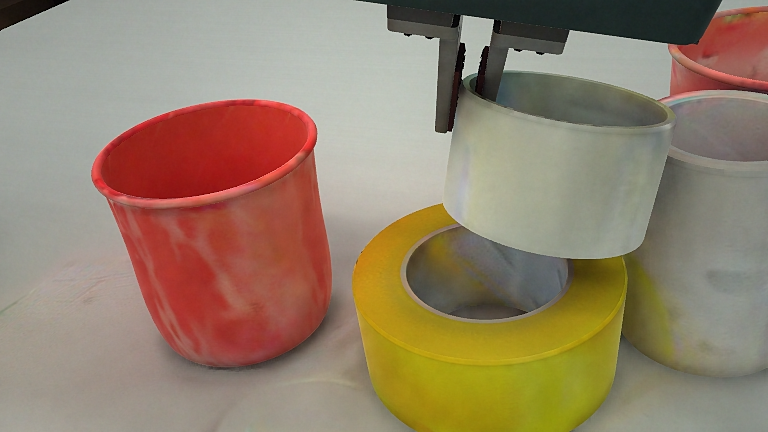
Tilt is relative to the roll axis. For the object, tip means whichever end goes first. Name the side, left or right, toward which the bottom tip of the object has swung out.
left

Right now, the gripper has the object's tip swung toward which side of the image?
Left

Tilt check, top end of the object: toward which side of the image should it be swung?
Left

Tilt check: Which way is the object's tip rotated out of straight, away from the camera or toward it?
The tip is rotated 10° toward the camera.

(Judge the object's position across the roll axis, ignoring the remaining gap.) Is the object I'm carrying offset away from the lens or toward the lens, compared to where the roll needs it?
It's offset toward the lens.

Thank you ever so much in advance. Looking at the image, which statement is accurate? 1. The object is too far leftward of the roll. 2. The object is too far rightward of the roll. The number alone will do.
2

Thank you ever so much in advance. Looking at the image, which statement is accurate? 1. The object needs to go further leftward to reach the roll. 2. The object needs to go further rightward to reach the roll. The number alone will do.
1

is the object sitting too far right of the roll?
yes
